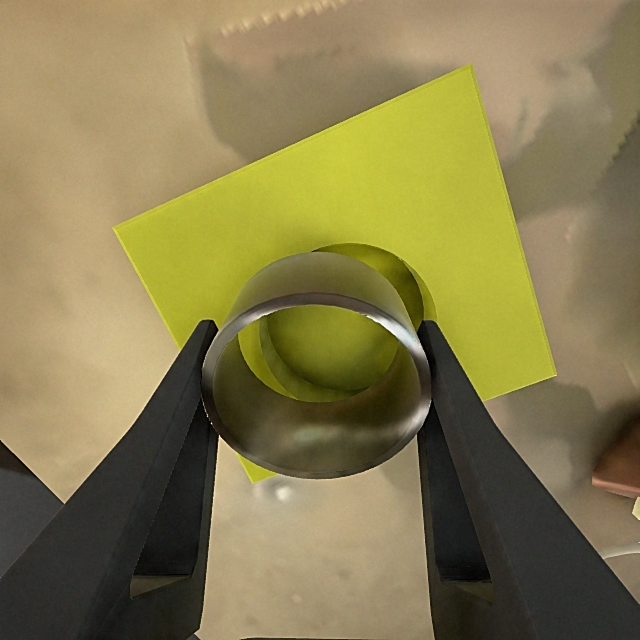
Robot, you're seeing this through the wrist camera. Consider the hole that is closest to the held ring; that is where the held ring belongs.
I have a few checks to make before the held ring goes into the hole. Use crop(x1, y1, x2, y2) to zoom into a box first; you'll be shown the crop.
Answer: crop(180, 140, 570, 530)
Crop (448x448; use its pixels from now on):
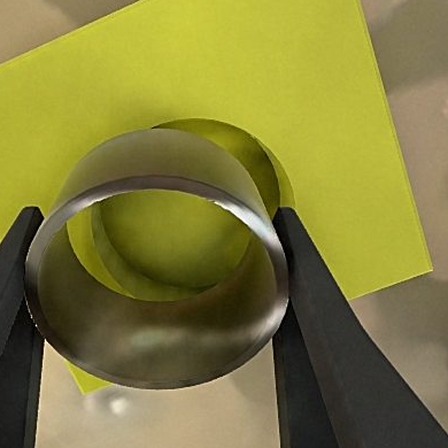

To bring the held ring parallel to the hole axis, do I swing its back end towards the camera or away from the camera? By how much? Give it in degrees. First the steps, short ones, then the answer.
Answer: If it were straight, the held ring would be seen about 18° from end-on
It's seen about 30° from end-on
Its back end leans 30 - 18 = 12° away from the camera, so its leading end points towards the camera
Answer: Towards, 12 degrees

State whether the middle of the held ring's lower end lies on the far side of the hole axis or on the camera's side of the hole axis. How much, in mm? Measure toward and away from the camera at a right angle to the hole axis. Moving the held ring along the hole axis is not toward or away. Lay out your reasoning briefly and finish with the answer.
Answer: Leading end at (159, 228), hole at (193, 222)
Gap along the axis ≈ 7.4 mm
Pushed straight in, it lands at (159, 220)
Its miss has a component of 5.2 px towards the camera
Scale that way ≈ 3.35 px/mm
Offset = 5.2 / 3.35 = 1.6 mm
Answer: Camera's side, 1.6 mm
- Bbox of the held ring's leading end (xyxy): [56, 128, 263, 309]
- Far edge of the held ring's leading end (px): (168, 309)
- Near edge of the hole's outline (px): (185, 118)
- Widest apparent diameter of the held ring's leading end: 208 px
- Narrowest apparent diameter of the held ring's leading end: 180 px
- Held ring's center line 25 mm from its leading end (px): (156, 285)
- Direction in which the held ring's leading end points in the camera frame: [0.02, -0.45, 0.89]
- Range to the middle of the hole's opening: 12.6 cm
